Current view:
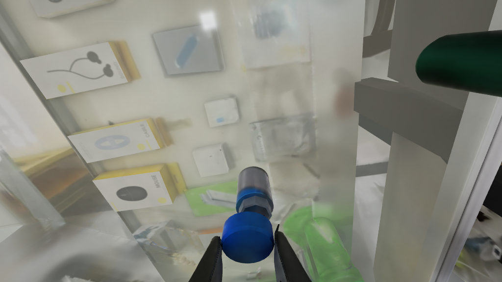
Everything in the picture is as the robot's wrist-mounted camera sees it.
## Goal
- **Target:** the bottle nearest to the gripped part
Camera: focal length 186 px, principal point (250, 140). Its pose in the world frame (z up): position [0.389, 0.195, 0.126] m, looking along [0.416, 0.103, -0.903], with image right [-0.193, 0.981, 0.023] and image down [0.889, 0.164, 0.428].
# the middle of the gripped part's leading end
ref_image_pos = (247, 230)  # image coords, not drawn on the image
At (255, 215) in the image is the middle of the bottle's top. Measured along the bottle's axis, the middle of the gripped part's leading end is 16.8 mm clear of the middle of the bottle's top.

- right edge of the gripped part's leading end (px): (272, 229)
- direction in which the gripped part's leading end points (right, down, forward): [-0.01, -0.42, 0.91]
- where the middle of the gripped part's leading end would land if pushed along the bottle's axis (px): (247, 206)
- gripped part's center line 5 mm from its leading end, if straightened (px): (247, 238)
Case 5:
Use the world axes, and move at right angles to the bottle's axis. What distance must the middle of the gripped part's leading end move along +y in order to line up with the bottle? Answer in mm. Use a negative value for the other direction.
6.2
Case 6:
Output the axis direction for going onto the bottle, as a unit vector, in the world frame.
[0.00, 0.00, -1.00]
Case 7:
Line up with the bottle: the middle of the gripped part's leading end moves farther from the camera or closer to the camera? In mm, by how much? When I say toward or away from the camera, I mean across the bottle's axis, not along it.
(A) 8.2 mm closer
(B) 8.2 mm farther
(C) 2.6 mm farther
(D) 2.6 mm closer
B
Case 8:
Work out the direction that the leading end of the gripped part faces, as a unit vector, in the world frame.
[0.01, 0.02, -1.00]
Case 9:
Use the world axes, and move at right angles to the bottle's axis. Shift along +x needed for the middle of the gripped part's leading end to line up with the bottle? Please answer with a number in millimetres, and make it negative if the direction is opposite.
7.0
